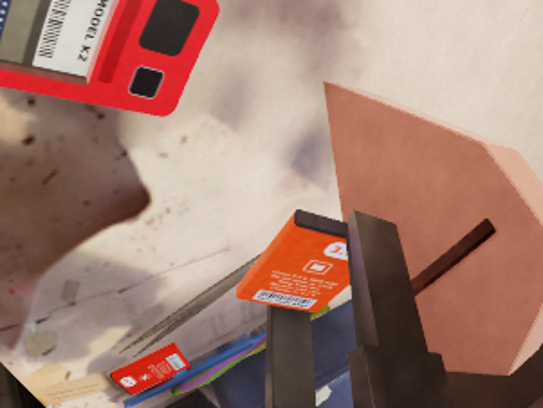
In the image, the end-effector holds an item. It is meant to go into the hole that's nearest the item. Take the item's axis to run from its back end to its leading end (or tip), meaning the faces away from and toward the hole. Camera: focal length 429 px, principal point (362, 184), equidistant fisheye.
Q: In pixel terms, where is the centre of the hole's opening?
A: (440, 266)
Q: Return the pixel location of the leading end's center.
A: (350, 278)
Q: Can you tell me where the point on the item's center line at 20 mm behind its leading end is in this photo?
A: (300, 267)
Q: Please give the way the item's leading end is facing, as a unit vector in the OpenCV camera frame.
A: [0.83, 0.28, 0.49]
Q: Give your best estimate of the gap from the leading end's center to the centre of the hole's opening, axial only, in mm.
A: 25
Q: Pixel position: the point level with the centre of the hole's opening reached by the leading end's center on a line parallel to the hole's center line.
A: (393, 269)
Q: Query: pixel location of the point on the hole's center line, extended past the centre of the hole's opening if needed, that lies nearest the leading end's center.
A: (400, 277)
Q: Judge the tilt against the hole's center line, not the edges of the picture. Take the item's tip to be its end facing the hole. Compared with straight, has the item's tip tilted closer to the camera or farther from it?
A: Closer to the camera.
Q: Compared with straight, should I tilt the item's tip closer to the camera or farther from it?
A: Farther from the camera.
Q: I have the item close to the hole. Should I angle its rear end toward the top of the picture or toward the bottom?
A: Bottom
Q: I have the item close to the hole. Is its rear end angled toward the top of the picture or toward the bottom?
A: Top
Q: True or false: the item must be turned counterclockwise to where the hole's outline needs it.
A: True
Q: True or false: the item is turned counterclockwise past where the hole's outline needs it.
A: False
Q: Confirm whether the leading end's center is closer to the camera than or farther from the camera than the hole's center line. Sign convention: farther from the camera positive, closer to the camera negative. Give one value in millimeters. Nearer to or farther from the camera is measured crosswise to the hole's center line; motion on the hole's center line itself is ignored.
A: 22
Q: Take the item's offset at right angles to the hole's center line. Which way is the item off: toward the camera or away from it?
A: Away from the camera, 22 mm.
